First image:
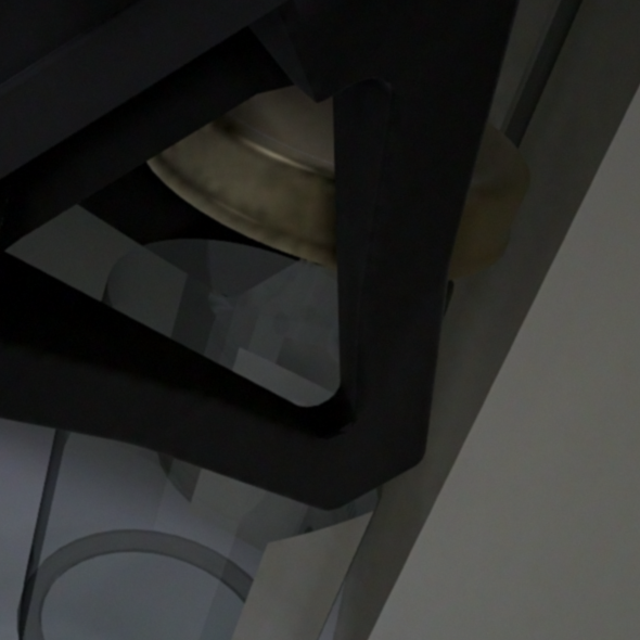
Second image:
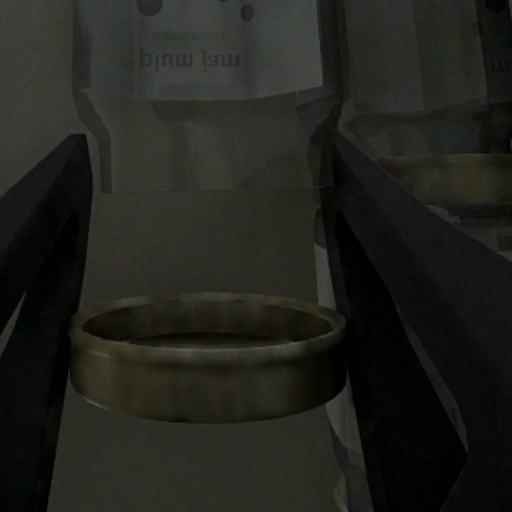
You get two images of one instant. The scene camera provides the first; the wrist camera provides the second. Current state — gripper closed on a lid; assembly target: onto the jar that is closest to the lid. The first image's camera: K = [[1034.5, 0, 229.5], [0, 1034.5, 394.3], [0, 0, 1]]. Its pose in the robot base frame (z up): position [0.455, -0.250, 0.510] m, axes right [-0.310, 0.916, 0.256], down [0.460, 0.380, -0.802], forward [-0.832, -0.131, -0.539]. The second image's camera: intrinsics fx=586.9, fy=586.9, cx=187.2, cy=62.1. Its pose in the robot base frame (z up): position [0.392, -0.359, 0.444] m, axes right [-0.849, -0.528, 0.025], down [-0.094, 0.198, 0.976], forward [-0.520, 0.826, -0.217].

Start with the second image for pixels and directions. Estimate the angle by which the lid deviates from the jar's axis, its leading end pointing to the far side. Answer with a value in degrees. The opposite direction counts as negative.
-0.1

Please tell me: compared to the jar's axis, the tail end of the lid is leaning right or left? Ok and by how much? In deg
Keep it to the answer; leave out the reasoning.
1.2 degrees left

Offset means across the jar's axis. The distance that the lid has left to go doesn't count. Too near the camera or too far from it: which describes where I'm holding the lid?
Too far from it.

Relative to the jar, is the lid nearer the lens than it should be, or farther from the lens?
Farther
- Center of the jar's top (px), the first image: (255, 311)
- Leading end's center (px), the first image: (323, 179)
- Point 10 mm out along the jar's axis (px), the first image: (275, 247)
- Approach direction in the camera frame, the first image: [-0.26, 0.80, 0.54]
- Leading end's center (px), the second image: (206, 314)
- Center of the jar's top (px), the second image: (216, 190)
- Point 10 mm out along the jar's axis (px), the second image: (218, 248)
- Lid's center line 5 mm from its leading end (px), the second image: (206, 345)
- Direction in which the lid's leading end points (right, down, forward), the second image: [0.00, -0.98, 0.21]
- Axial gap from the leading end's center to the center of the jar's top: 21.2 mm
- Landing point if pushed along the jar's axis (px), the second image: (202, 190)
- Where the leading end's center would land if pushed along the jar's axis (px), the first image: (275, 322)

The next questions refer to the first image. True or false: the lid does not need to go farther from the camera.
False
